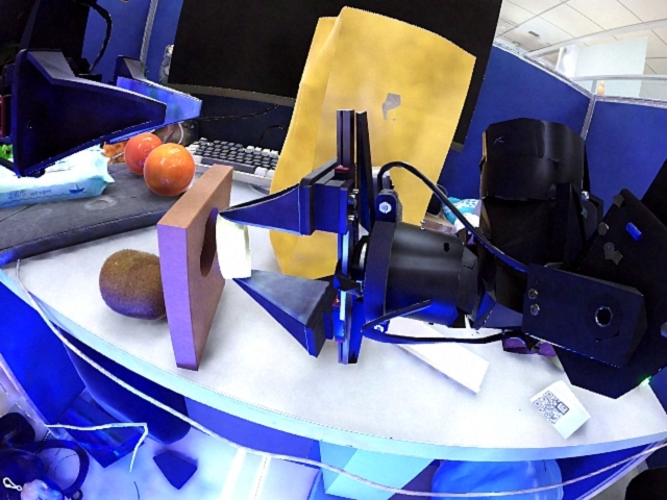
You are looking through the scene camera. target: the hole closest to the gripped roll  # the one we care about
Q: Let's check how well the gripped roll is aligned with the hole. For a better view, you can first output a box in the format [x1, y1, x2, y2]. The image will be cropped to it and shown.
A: [150, 180, 290, 320]
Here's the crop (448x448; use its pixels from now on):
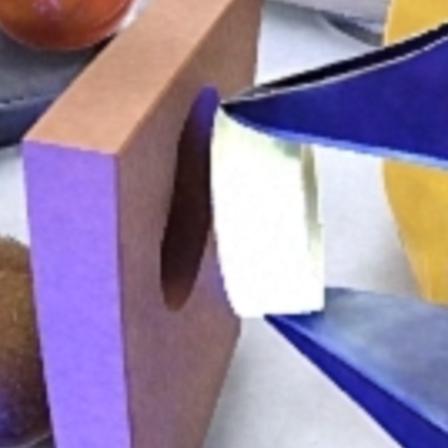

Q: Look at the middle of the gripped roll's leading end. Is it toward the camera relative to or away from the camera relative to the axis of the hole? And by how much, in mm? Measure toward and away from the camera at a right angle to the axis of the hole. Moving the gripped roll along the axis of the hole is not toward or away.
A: Can't tell exactly from this view: somewhere between 4.0 mm toward and 10.0 mm away. I'd look again from closer, or from another side.

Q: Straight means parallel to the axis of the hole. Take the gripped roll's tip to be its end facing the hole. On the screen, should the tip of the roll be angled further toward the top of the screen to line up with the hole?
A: Yes
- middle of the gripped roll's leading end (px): (230, 208)
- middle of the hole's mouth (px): (192, 199)
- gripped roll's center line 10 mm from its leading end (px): (276, 204)
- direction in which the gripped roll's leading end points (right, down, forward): [-0.98, 0.09, -0.20]
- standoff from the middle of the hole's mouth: 8.8 mm
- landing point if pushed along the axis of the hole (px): (192, 202)
